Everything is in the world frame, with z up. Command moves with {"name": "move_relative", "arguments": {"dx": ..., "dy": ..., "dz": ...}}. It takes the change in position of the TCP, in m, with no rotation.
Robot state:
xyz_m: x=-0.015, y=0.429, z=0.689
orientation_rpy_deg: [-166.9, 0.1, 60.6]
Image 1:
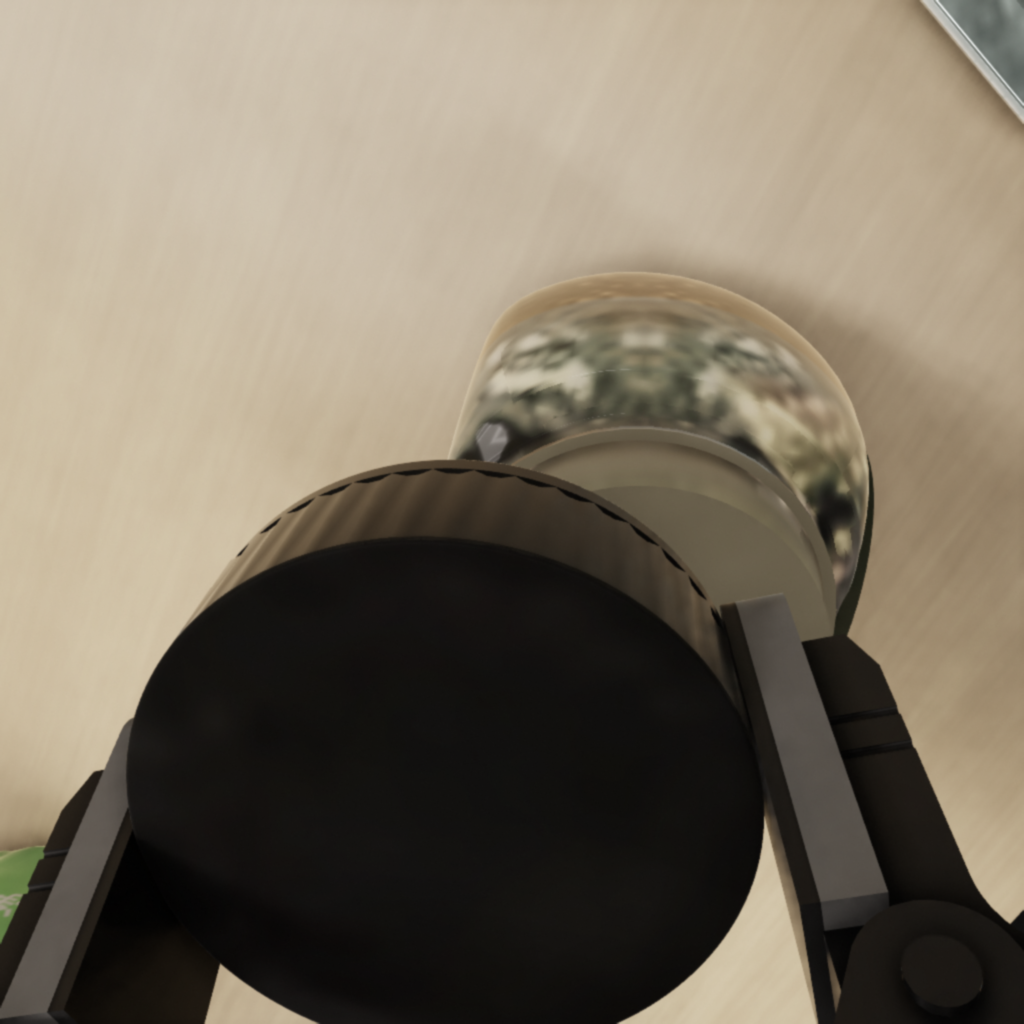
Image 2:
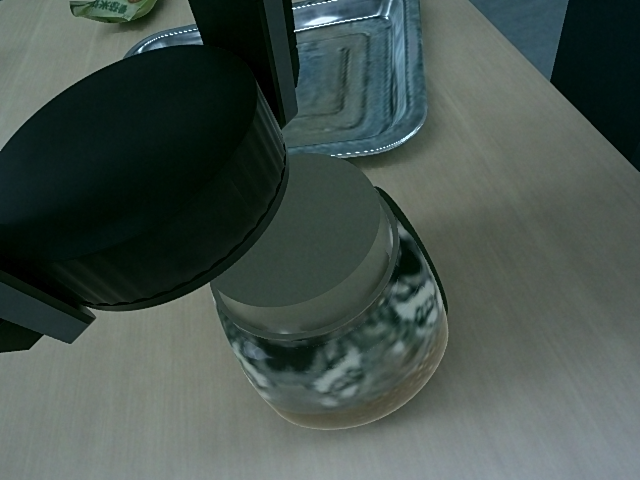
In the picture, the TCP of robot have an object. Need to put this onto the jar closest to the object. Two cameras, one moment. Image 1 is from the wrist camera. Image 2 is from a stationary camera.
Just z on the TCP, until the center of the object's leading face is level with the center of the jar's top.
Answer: {"name": "move_relative", "arguments": {"dx": 0.000, "dy": 0.000, "dz": -0.026}}

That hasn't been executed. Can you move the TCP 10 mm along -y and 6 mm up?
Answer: {"name": "move_relative", "arguments": {"dx": 0.000, "dy": -0.010, "dz": 0.006}}
